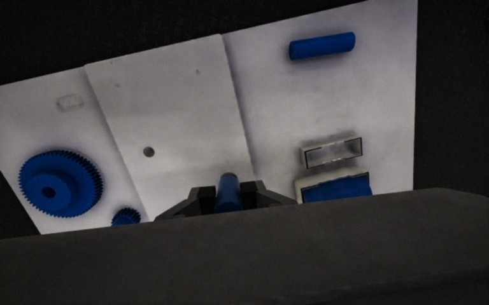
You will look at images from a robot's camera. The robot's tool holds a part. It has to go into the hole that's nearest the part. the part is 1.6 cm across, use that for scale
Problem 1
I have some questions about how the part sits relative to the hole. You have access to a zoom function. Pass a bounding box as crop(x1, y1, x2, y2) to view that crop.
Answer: crop(190, 120, 320, 250)
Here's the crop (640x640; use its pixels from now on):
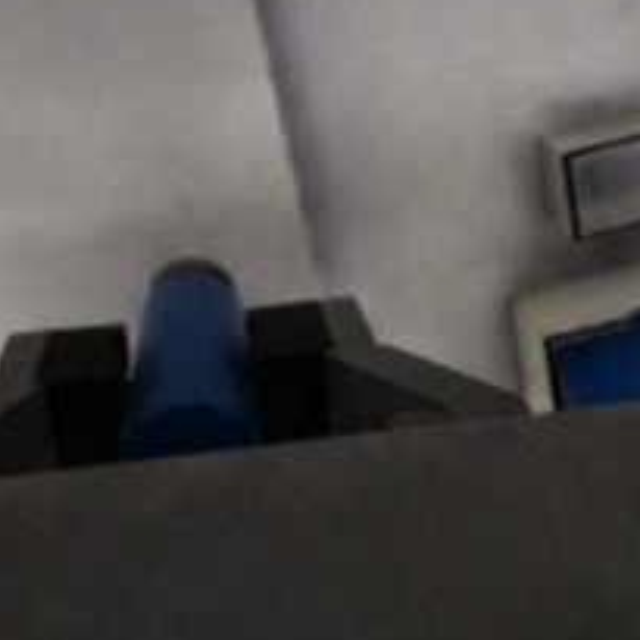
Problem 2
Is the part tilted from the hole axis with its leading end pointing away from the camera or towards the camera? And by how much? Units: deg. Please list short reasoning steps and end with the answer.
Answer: If it were straight, the part would be seen about 25° from end-on
It's seen about 19° from end-on
Its rear end leans 25 - 19 = 6° towards the camera, so its leading end points away from the camera
=> 6° away
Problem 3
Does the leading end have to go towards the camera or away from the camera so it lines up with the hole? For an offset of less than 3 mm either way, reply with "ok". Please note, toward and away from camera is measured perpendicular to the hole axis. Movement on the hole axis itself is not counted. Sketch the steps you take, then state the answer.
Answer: Leading end at (192, 322), hole at (191, 301)
Gap along the axis ≈ 29.9 mm
Pushed straight in, it lands at (191, 250)
Its miss has a component of 50.2 px towards the camera
Scale that way ≈ 5.04 px/mm
Offset = 50.2 / 5.04 = 10.0 mm
=> Away
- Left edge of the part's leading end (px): (140, 323)
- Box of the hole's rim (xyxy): [146, 259, 236, 341]
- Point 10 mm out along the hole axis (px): (192, 324)
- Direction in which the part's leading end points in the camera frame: [-0.07, -0.17, 0.98]
